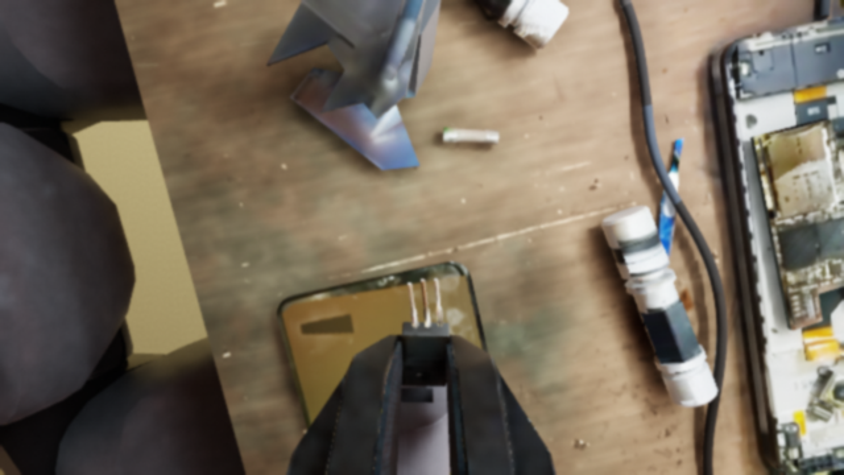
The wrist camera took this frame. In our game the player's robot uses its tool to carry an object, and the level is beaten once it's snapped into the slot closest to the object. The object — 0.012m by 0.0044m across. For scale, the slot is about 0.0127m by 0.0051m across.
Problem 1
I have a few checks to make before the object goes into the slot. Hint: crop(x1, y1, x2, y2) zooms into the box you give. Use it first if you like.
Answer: crop(310, 220, 550, 460)
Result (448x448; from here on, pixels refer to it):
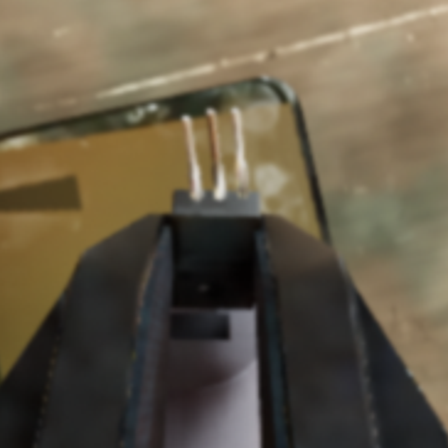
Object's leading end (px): (210, 295)
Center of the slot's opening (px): (183, 326)
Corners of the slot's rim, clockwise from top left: (137, 312), (229, 313), (230, 340), (135, 338)
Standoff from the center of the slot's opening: 5 mm
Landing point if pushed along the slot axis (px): (209, 325)
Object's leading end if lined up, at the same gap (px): (183, 296)
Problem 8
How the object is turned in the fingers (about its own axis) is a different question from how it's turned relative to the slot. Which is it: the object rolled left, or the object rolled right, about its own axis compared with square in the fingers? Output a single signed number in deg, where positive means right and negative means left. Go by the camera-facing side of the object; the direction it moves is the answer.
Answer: -1
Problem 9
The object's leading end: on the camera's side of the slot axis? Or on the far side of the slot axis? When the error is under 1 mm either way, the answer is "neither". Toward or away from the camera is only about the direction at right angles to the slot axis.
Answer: neither
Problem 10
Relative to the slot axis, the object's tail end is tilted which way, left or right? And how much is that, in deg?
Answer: 1 degree left
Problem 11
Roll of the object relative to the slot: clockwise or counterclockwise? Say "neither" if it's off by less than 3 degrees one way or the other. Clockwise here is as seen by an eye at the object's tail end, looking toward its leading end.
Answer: neither
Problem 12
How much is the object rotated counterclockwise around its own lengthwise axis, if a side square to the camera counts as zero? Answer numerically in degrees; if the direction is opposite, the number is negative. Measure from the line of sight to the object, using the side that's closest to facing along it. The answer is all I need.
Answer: -1
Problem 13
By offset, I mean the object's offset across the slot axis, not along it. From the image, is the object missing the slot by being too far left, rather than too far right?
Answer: No
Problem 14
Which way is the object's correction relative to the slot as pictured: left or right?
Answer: Left
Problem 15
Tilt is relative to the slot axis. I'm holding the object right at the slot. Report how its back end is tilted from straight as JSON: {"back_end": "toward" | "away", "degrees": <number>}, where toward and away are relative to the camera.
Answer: {"back_end": "toward", "degrees": 8}
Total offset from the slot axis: 4 mm
